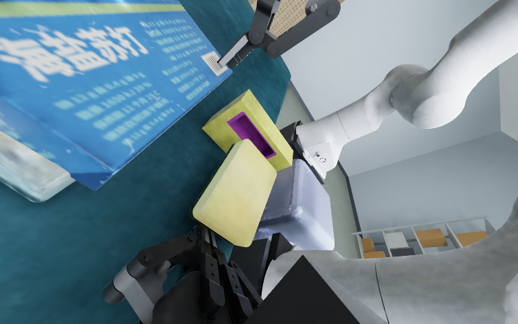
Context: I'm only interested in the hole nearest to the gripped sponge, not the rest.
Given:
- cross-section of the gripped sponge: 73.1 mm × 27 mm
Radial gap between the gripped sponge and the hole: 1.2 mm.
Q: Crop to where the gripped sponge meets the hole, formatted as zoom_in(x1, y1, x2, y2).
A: zoom_in(170, 80, 380, 290)
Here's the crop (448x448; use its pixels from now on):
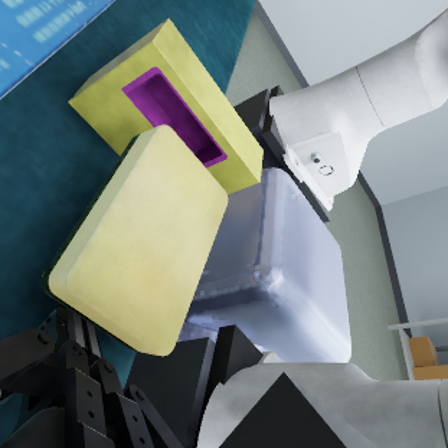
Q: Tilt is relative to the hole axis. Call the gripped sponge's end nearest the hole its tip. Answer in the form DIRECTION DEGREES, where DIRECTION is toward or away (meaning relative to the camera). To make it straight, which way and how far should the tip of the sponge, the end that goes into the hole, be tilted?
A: away 11
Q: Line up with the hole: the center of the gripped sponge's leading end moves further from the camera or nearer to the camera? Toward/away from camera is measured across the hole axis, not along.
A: Nearer
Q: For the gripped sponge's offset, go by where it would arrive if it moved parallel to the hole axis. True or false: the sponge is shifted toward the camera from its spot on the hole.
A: False
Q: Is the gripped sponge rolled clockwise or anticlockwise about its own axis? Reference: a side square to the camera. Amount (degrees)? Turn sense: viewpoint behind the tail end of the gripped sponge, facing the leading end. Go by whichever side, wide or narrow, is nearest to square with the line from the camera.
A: Clockwise, 33°
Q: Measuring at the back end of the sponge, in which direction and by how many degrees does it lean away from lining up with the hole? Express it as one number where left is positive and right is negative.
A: +6°
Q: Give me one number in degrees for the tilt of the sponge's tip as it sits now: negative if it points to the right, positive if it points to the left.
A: -6°
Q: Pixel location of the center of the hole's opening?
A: (177, 124)
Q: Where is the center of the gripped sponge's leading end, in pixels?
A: (185, 164)
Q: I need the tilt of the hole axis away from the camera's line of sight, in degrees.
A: 36°
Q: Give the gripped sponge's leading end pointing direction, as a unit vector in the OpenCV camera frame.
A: [0.35, -0.73, 0.59]
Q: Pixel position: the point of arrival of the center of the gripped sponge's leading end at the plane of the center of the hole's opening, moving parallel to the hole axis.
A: (194, 138)
